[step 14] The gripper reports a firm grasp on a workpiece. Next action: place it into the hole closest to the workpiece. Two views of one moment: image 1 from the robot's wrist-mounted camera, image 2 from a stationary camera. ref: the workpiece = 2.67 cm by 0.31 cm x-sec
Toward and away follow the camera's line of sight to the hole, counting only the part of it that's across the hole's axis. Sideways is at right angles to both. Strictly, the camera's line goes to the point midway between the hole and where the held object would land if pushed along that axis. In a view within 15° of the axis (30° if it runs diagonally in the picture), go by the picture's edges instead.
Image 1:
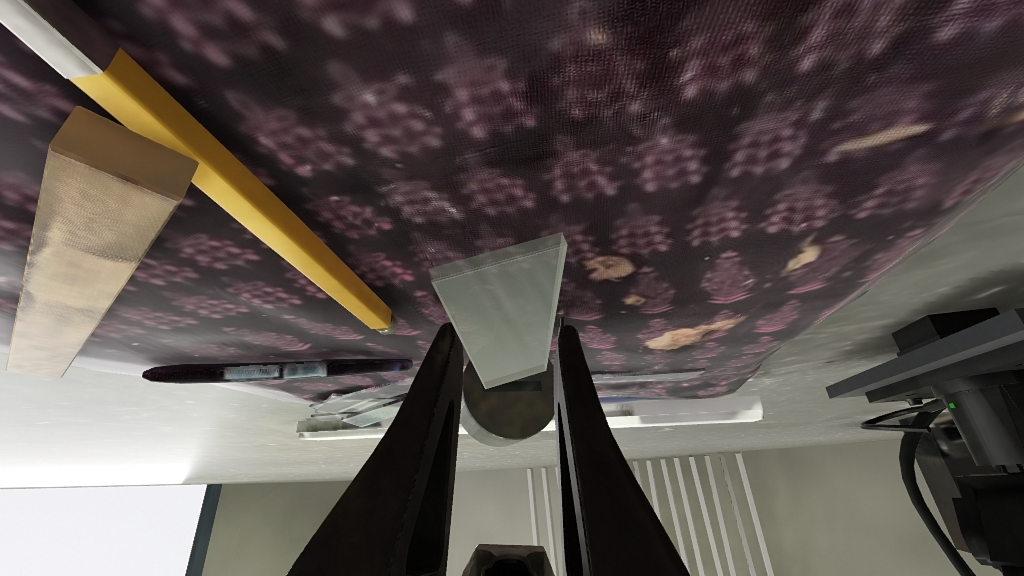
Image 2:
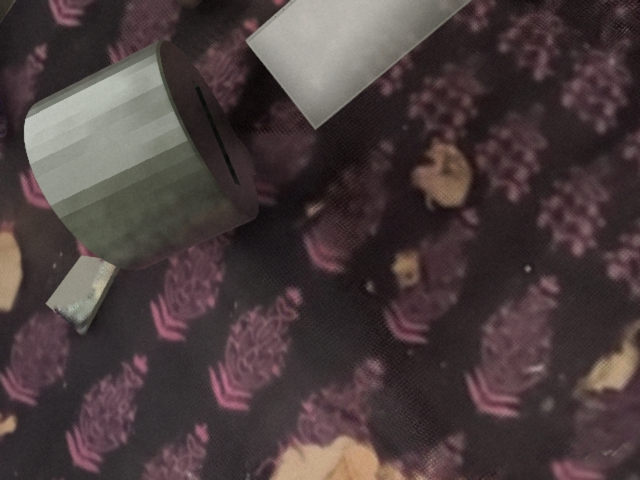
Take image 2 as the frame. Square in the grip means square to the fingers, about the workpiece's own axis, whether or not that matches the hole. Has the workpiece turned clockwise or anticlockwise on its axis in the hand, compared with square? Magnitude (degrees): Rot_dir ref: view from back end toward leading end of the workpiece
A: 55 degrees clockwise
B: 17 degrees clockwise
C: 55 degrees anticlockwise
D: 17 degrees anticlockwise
D

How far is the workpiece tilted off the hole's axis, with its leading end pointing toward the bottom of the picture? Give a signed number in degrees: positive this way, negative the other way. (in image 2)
14

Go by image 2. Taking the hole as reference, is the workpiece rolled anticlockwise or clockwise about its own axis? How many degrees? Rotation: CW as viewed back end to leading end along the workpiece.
Anticlockwise, 13 degrees

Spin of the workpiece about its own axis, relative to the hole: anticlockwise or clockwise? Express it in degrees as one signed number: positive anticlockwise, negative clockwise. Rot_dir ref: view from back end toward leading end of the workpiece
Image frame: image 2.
13
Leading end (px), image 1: (514, 376)
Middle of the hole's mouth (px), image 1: (512, 386)
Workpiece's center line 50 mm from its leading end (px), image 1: (510, 341)
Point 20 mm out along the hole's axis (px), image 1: (523, 375)
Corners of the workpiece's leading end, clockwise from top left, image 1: (483, 382), (543, 363), (546, 370), (485, 389)
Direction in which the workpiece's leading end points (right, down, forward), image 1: [0.04, 0.42, 0.91]
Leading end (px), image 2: (281, 86)
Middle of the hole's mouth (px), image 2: (216, 133)
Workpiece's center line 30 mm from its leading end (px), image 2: (377, 4)
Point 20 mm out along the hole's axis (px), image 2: (288, 99)
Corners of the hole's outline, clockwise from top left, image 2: (191, 79), (198, 86), (240, 186), (234, 183)
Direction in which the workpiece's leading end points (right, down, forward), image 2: [-0.78, 0.62, 0.10]
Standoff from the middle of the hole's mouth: 19.6 mm
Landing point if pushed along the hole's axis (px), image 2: (210, 120)
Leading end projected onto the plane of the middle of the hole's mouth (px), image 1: (505, 386)

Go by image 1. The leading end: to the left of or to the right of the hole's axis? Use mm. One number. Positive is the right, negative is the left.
-3.5
